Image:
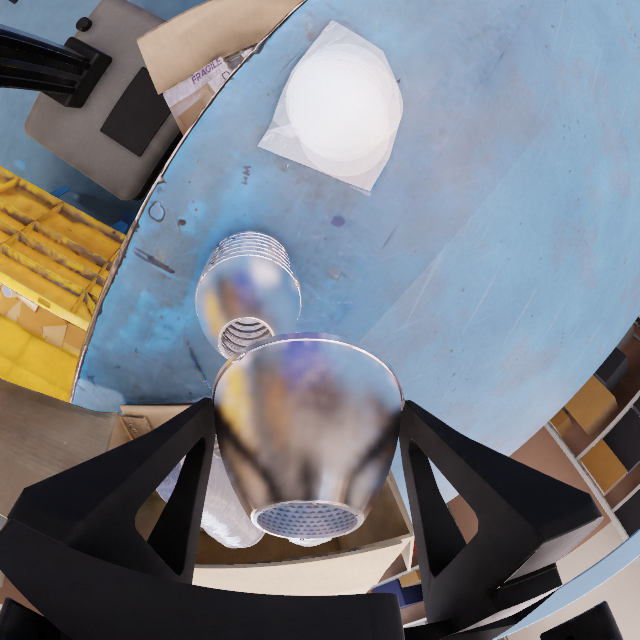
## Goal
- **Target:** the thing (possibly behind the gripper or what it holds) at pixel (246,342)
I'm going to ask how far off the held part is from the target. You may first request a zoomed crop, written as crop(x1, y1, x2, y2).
crop(160, 260, 510, 610)
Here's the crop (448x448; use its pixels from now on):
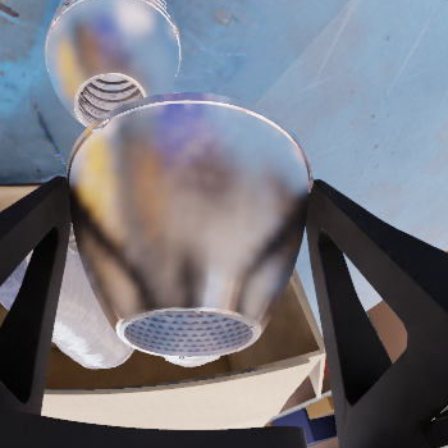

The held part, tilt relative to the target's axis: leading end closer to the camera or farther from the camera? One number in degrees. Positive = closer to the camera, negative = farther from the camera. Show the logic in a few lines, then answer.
If it were straight, the held part would be seen about 48° from end-on
It's seen about 49° from end-on
Its back end leans 49 - 48 = 1° farther from the camera, so its leading end points closer to the camera
Answer: 1

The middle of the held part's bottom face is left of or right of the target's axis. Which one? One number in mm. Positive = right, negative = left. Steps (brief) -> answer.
Leading end at [188, 192], target at [111, 105]
Gap along the axis ≈ 61.5 mm
Pushed straight on, it lands at [167, 81]
Its miss has a component of 57.5 px right
Scale that way ≈ 2.4 px/mm
Offset = 57.5 / 2.4 = 24.0 mm
Answer: 24.0

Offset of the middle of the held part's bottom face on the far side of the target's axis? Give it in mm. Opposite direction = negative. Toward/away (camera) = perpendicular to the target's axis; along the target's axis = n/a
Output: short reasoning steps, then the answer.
Leading end at [188, 192], target at [111, 105]
Gap along the axis ≈ 61.5 mm
Pushed straight on, it lands at [167, 81]
Its miss has a component of 20.1 px closer to the camera
Scale that way ≈ 2.02 px/mm
Offset = 20.1 / 2.02 = 10.0 mm
Answer: -10.0

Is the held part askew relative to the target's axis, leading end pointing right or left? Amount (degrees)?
right, 9 deg

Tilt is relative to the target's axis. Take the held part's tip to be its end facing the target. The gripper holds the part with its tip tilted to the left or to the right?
The tip is tilted to the right.
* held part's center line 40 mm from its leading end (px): [188, 319]
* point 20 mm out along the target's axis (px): [110, 135]
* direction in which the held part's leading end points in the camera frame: [-0.02, -0.54, 0.84]
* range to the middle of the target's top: 17.3 cm
